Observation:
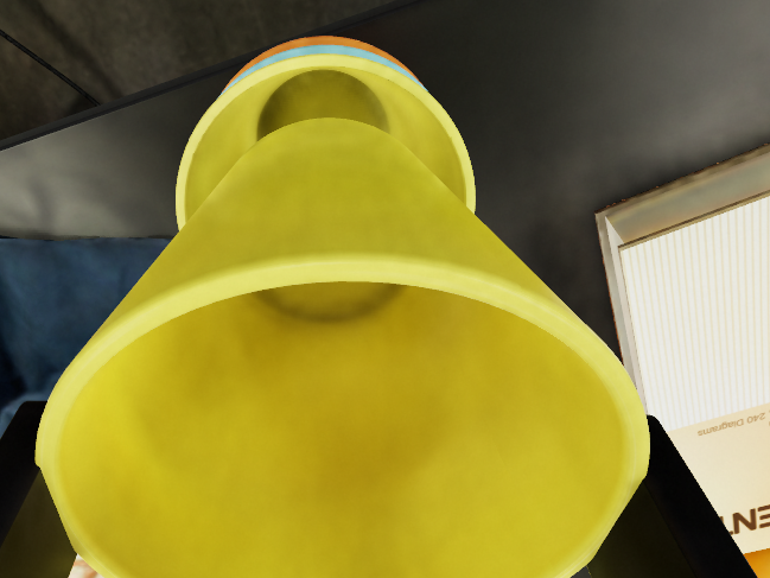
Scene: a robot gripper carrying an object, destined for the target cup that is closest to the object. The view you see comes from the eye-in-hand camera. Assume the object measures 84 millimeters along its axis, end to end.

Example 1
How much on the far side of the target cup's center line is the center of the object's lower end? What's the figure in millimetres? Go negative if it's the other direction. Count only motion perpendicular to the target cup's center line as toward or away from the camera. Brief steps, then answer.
Leading end at [326, 230], target cup at [324, 221]
Gap along the axis ≈ 6.7 mm
Pushed straight in, it lands at [326, 220]
Its miss has a component of 1.4 px towards the camera
Scale that way ≈ 3.6 px/mm
Offset = 1.4 / 3.6 = 0.4 mm
Answer: -0.4

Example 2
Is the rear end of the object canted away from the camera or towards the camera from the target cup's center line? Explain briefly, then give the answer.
If it were straight, the object would be seen about 23° from end-on
It's seen about 27° from end-on
Its rear end leans 27 - 23 = 4° away from the camera, so its leading end points towards the camera
Answer: Away

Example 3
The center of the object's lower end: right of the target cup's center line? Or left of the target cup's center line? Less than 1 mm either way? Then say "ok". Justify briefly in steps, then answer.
Leading end at [326, 230], target cup at [324, 221]
Gap along the axis ≈ 6.7 mm
Pushed straight in, it lands at [326, 220]
Its miss has a component of 1.7 px right
Scale that way ≈ 3.78 px/mm
Offset = 1.7 / 3.78 = 0.4 mm
Answer: ok

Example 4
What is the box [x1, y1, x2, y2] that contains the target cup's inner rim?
[184, 67, 463, 337]

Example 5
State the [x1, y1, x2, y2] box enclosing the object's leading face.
[217, 116, 436, 318]

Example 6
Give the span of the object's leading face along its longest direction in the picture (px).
220 px

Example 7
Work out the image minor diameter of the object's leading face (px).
201 px

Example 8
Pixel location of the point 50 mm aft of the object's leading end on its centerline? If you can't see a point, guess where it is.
[331, 355]

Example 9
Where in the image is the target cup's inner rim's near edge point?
[321, 65]

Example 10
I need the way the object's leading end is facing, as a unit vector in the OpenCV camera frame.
[0.00, -0.62, 0.78]

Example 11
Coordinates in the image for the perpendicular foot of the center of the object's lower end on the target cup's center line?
[325, 231]

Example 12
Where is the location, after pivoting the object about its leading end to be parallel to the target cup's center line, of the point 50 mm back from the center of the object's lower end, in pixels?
[329, 339]
